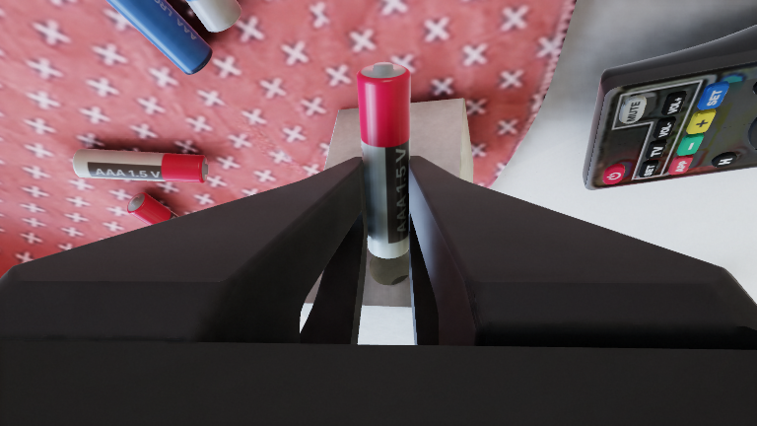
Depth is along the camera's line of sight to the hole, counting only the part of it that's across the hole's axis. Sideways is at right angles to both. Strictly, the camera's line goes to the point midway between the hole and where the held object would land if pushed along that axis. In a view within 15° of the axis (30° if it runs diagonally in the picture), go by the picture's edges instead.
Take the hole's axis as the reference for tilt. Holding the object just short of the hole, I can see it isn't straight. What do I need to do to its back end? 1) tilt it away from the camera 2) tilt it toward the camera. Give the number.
2
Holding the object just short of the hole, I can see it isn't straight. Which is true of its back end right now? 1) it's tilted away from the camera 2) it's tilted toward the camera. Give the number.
1
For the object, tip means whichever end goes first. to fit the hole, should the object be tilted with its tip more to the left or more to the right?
right
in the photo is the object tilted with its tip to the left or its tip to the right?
left
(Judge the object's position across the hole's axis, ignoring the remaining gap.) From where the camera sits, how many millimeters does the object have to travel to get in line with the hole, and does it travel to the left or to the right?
2 mm, to the left
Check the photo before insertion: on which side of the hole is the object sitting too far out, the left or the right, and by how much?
The right, 2 mm
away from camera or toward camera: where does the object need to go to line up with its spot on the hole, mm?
toward camera, 2 mm
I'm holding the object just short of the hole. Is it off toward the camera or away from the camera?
It's off away from the camera.
